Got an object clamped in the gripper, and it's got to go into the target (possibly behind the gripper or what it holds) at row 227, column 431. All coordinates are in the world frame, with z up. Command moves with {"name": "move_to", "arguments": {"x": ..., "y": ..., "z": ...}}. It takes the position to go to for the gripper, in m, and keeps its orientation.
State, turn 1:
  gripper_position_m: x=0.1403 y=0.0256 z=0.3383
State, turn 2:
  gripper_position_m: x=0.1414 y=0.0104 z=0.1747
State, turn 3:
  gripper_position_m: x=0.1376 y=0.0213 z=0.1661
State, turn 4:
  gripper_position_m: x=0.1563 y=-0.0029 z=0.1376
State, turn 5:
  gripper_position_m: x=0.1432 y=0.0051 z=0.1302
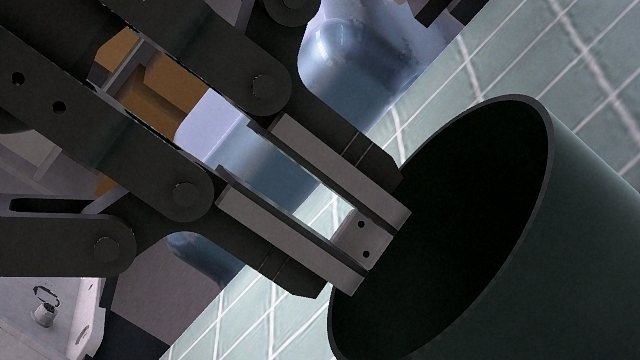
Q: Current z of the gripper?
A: 0.1302 m
